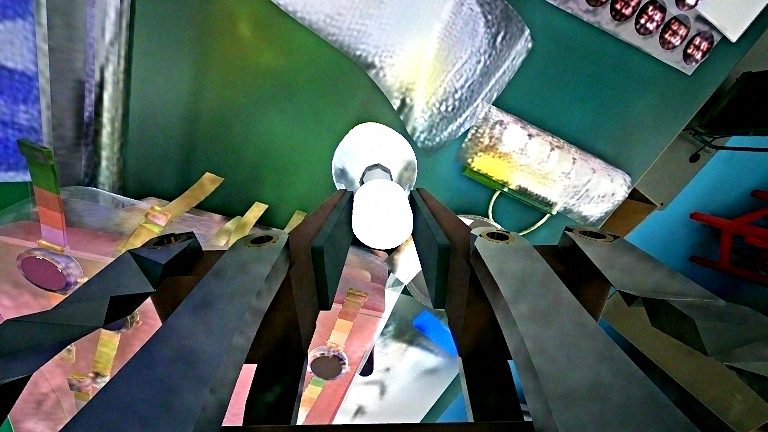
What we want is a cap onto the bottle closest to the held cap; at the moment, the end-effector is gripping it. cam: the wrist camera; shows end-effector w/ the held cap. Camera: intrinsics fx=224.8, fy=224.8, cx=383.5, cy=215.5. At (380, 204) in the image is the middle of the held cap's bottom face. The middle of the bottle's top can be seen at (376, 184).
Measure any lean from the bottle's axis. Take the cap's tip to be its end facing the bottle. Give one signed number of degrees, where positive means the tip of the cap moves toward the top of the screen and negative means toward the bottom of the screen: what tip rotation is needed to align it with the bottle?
-12

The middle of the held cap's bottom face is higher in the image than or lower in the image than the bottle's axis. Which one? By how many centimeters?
lower, 0.27 cm

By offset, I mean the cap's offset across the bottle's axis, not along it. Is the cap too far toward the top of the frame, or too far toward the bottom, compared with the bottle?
Too far toward the bottom

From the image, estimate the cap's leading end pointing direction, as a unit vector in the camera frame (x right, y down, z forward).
[-0.02, -0.54, 0.84]

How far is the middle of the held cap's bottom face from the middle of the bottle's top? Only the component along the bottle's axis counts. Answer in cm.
Can't tell exactly when looking along the axis: roughly 3.00 to 4.60 cm. A side view would help.

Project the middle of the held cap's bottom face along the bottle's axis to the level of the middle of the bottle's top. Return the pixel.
(380, 188)

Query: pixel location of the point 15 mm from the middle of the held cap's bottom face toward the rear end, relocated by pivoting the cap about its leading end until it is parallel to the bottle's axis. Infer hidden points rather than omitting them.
(381, 214)
